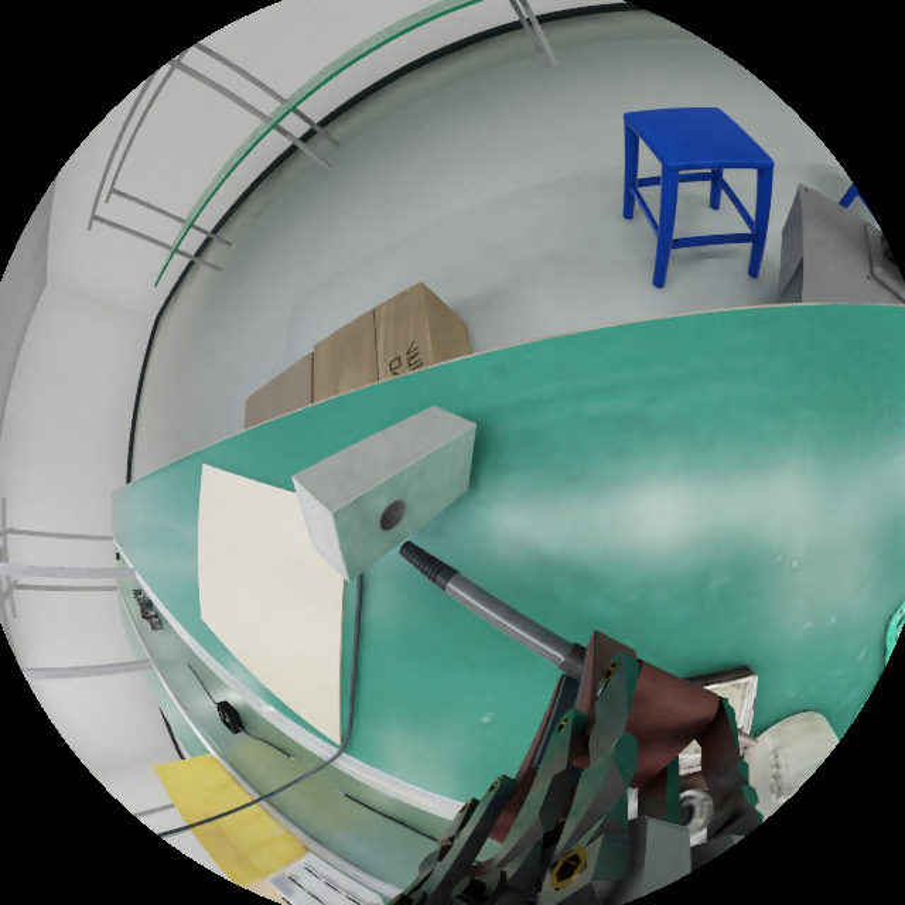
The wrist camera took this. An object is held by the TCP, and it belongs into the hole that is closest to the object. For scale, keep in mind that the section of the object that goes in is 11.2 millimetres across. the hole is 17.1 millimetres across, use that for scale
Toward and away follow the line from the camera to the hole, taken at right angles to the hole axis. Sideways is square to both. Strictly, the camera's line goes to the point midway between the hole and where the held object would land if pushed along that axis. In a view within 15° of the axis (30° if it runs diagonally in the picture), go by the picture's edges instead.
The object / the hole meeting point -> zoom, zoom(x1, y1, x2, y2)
zoom(310, 450, 460, 600)
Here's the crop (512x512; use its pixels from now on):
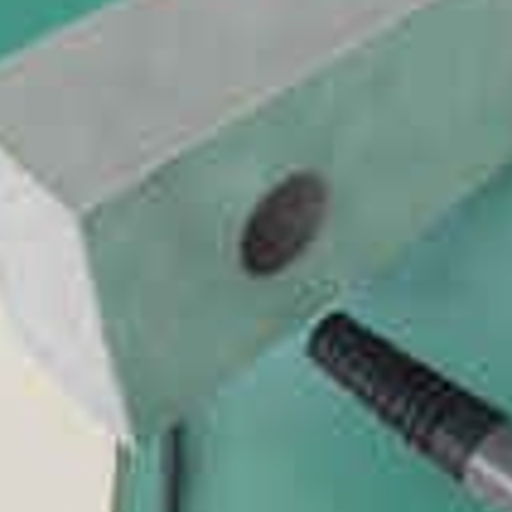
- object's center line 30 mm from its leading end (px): (482, 449)
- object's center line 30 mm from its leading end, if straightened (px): (484, 448)
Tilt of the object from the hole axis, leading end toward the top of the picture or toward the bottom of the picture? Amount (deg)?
up, 0.5°
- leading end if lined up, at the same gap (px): (353, 274)
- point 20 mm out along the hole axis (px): (383, 295)
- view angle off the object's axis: 62.1°
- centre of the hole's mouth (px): (284, 225)
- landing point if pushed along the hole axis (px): (254, 281)
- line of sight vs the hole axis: 58.0°
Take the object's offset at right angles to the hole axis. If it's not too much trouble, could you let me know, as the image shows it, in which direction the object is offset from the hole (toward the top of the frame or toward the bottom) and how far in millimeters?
Toward the bottom of the frame, 9.4 mm
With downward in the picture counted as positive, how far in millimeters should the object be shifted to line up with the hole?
-9.4 mm
